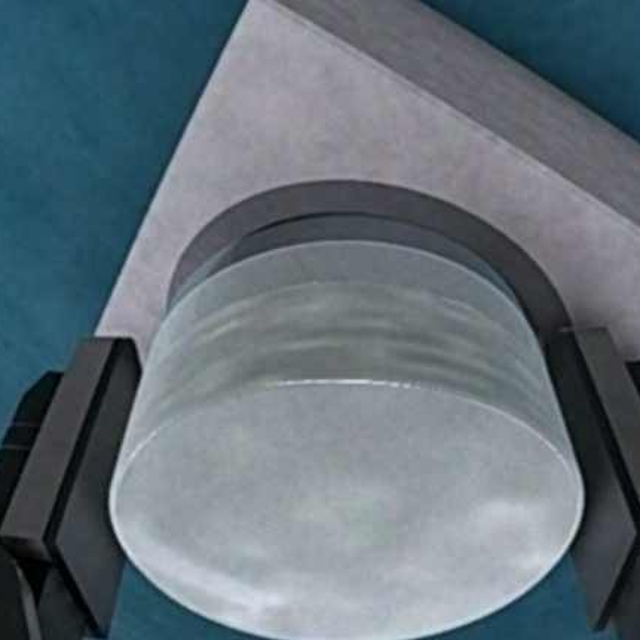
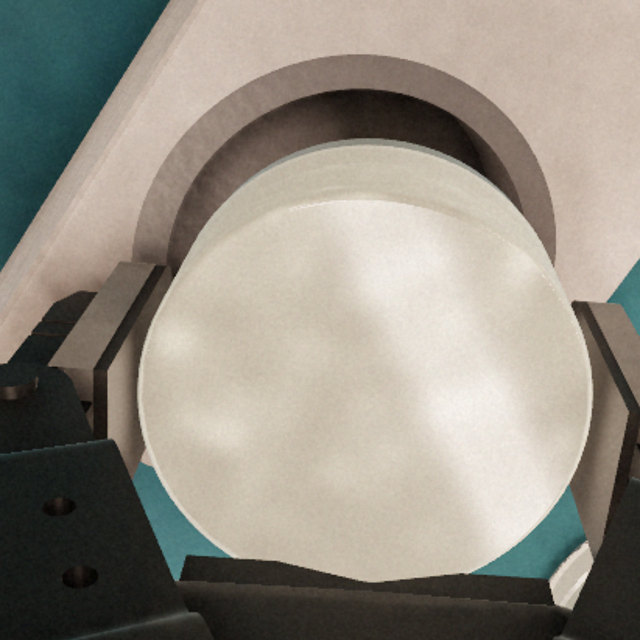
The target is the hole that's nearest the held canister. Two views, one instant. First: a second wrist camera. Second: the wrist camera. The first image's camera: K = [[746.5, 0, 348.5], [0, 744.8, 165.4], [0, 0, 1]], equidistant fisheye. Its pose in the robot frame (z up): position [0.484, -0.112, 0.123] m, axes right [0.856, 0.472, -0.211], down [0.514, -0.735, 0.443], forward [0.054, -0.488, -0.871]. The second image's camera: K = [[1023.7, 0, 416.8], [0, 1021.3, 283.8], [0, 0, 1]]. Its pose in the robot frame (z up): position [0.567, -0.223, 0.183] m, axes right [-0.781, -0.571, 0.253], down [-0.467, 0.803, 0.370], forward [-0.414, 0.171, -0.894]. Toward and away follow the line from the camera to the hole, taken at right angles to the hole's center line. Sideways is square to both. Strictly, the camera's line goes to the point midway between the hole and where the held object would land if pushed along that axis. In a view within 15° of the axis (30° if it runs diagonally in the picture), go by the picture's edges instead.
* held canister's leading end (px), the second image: (369, 317)
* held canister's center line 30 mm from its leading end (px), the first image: (347, 542)
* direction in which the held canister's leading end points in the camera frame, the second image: [-0.03, -0.36, 0.93]

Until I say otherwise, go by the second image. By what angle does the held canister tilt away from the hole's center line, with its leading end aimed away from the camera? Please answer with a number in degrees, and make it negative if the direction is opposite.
7

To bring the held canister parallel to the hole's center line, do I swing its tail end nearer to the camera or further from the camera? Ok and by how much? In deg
further, 7°
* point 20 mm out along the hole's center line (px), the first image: (335, 459)
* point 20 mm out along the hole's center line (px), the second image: (382, 322)
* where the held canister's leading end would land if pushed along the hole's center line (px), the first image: (355, 344)
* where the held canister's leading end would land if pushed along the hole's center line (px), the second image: (359, 298)
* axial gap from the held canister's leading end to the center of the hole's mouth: 8 mm

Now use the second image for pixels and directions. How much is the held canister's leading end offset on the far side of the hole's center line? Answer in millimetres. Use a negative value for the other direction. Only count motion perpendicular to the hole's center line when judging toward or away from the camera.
5

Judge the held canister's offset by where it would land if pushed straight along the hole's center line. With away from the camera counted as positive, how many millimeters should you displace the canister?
-5 mm
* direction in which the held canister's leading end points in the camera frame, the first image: [-0.01, -0.45, 0.89]

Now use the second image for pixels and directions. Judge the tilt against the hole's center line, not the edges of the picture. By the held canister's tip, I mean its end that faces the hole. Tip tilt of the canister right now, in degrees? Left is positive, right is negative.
-11°

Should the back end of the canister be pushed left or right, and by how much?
Right, 11°
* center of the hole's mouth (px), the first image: (363, 367)
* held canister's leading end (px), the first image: (344, 376)
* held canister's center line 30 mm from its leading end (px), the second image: (366, 409)
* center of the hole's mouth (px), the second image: (354, 271)

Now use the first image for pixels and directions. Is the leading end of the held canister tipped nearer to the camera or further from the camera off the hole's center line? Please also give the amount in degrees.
further, 3°

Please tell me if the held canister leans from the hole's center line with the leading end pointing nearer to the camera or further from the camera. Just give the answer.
further

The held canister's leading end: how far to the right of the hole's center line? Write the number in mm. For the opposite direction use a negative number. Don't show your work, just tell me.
-2

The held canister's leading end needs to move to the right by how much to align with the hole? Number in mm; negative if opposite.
2
